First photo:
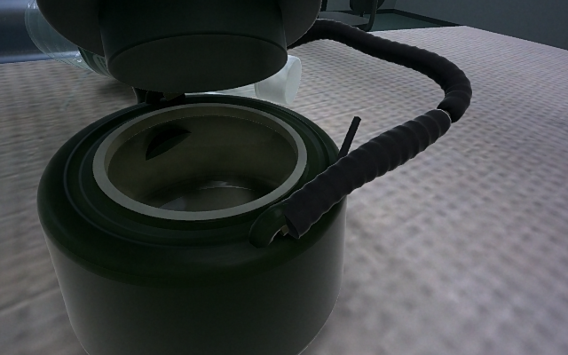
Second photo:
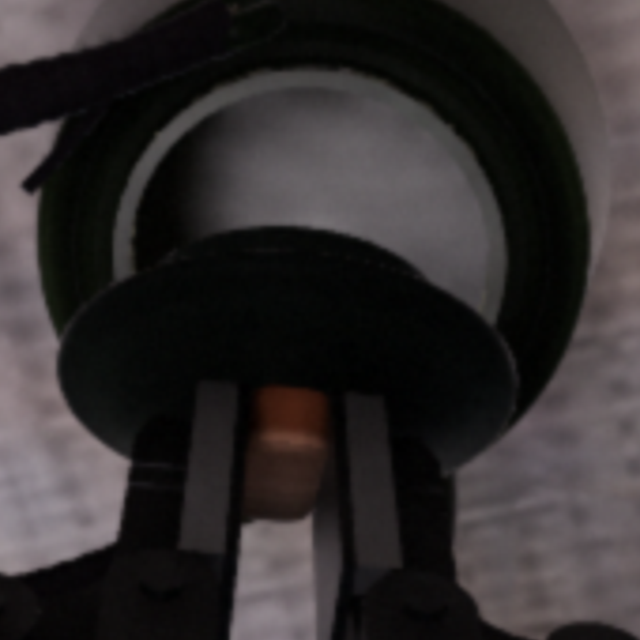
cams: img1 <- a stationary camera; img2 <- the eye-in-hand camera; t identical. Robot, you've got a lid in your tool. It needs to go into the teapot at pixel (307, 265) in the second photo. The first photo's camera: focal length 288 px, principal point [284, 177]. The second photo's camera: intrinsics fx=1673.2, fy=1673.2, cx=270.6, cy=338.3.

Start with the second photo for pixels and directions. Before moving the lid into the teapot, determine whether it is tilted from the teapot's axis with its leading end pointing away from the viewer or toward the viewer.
Toward
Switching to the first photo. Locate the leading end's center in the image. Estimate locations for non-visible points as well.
[204, 71]
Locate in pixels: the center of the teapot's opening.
[207, 145]
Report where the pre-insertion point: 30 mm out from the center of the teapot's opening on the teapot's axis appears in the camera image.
[197, 35]
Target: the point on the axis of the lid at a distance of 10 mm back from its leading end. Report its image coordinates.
[198, 30]
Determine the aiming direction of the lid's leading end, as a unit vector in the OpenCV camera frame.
[0.14, 0.99, 0.07]
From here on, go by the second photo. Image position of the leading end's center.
[290, 314]
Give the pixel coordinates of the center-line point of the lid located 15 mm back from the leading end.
[284, 409]
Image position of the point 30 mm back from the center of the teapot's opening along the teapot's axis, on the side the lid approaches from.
[293, 336]
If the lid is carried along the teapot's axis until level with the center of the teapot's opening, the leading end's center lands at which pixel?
[301, 264]
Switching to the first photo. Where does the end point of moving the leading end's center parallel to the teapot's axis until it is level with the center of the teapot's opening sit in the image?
[211, 145]
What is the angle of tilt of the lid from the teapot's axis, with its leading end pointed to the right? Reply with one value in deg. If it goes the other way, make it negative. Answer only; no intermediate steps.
+4
